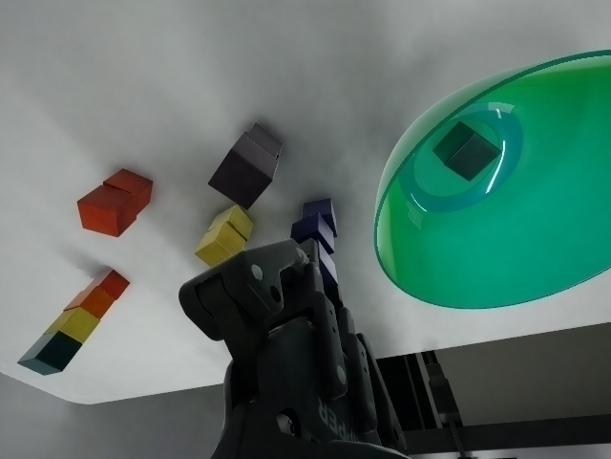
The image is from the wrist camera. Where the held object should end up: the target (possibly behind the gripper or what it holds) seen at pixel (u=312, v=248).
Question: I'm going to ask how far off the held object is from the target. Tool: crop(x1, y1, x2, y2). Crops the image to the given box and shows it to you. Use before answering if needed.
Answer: crop(270, 190, 370, 290)
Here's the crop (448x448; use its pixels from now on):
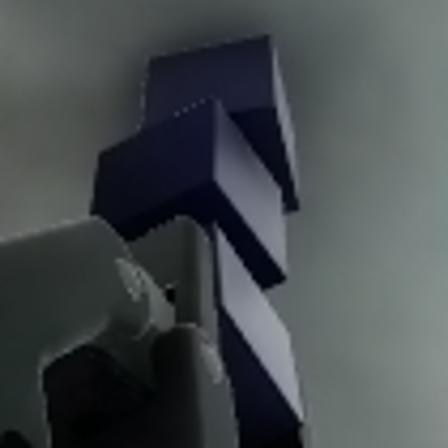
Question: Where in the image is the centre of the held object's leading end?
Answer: [186, 311]
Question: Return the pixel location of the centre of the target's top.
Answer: [187, 261]
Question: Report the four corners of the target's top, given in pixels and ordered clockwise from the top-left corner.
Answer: [82, 240], [213, 178], [290, 282], [163, 336]
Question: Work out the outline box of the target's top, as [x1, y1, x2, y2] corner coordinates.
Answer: [82, 178, 290, 336]
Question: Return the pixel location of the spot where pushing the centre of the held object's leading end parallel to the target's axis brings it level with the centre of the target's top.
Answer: [187, 282]
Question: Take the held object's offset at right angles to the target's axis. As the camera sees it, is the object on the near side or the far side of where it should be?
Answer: the far side
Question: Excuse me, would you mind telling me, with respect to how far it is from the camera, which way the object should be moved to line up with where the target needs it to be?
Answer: Nearer the camera
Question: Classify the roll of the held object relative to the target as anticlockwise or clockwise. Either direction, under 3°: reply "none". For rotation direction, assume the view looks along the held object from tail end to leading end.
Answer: none
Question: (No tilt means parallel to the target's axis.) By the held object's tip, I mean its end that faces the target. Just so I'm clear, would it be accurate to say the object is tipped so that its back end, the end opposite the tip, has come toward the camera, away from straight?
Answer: Yes
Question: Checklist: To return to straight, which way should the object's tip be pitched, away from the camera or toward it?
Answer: The tip should be pitched 11° toward the camera.
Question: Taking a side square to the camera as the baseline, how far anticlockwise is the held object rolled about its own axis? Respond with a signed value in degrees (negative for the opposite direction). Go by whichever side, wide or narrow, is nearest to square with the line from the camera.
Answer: 29
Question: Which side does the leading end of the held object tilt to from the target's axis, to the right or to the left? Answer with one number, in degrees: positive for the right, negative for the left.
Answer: -2
